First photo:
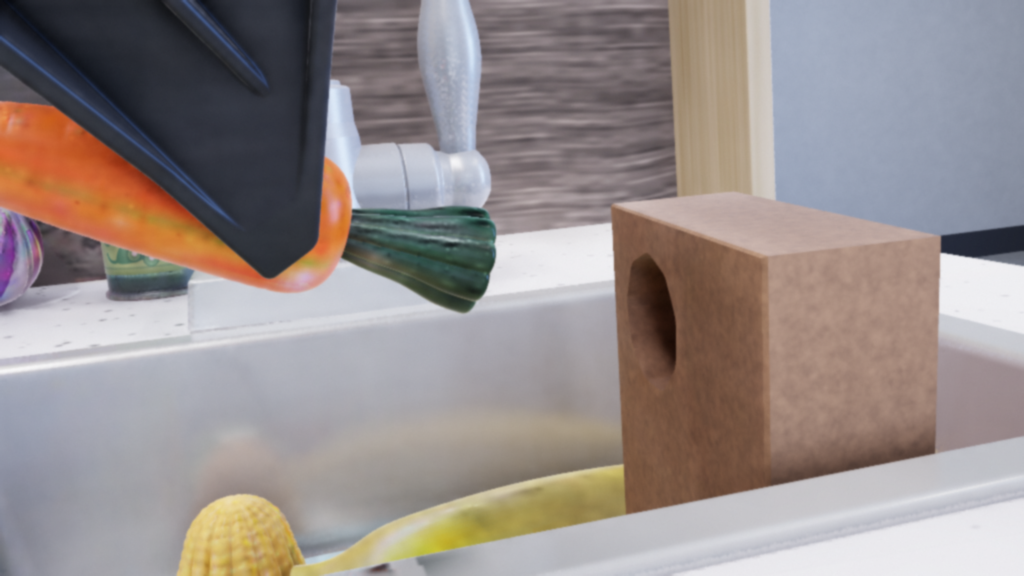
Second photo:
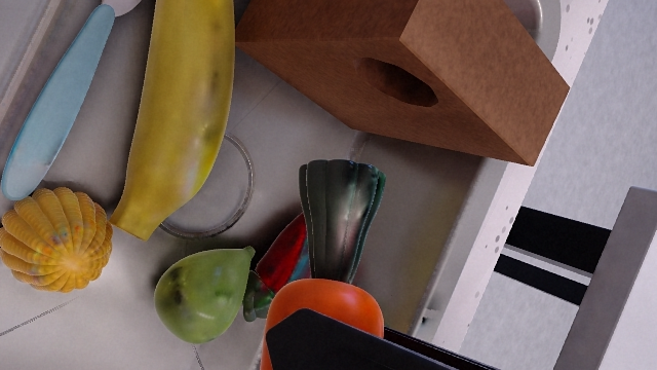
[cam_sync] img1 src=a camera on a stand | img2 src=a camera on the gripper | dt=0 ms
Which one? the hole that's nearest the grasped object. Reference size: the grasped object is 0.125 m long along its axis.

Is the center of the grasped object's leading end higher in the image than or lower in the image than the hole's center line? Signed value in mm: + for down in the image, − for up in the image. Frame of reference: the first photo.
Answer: -16.9

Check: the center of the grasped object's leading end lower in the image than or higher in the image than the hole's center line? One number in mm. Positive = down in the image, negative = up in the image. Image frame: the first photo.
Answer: -16.9

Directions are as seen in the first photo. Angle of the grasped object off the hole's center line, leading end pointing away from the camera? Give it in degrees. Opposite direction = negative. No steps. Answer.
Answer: 12

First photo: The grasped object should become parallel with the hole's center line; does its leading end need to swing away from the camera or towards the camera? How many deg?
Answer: 12° towards

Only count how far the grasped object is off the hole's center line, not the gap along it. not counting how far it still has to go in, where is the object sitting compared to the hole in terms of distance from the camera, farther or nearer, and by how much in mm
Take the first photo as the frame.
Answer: farther, 10.5 mm

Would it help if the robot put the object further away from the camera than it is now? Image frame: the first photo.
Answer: No

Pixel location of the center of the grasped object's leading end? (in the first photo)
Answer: (477, 262)

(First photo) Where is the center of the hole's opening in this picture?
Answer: (650, 321)

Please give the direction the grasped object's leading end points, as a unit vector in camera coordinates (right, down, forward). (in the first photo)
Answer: [0.91, 0.20, 0.37]

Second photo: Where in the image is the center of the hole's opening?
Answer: (394, 83)

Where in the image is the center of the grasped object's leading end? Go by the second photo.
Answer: (343, 168)

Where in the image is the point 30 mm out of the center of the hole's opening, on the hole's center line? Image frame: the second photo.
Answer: (352, 168)

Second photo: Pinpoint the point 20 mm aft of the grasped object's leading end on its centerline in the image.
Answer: (333, 241)

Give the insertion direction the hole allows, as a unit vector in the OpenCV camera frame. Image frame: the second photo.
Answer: [0.45, -0.89, 0.09]

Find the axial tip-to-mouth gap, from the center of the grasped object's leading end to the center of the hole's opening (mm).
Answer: 33.8

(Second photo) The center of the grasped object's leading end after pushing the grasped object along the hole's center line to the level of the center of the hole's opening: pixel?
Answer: (398, 59)

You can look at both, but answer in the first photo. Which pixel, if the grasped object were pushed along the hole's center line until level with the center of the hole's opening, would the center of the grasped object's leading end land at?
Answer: (625, 246)
